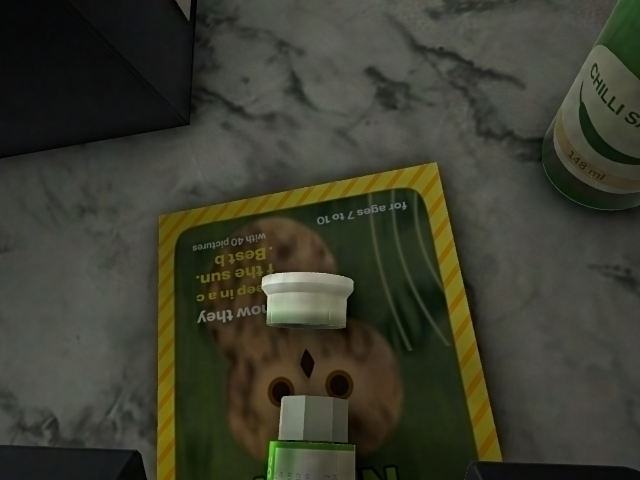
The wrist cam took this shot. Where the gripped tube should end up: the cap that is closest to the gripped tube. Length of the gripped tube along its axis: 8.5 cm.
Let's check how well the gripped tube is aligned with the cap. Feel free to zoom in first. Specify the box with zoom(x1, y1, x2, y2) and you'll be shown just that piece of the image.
zoom(210, 260, 430, 480)
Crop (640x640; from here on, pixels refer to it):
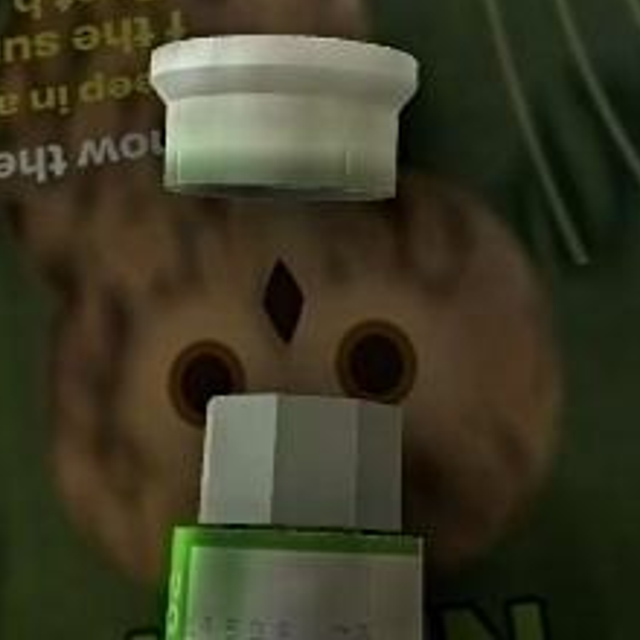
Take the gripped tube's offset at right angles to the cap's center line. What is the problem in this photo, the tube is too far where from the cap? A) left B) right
B
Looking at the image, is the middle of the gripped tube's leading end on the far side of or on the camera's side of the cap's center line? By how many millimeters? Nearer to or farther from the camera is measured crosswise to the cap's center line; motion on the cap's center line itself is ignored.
Unclear from this view: somewhere between 19.0 mm to the camera's side and 5.0 mm to the far side. A closer look or another angle would help.
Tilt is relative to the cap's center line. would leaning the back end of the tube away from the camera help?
yes
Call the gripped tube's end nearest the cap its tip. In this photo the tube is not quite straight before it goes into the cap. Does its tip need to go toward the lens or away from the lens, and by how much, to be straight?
Toward the lens, 10.9°
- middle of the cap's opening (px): (279, 193)
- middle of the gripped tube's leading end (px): (303, 404)
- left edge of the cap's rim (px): (177, 190)
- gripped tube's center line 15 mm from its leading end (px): (297, 543)
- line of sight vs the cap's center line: 86.5 deg
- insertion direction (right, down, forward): [0.03, -0.97, 0.26]
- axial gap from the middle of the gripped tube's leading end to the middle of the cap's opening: 24.8 mm
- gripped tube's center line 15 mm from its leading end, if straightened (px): (299, 540)
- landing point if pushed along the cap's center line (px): (309, 194)
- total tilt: 10.9 deg
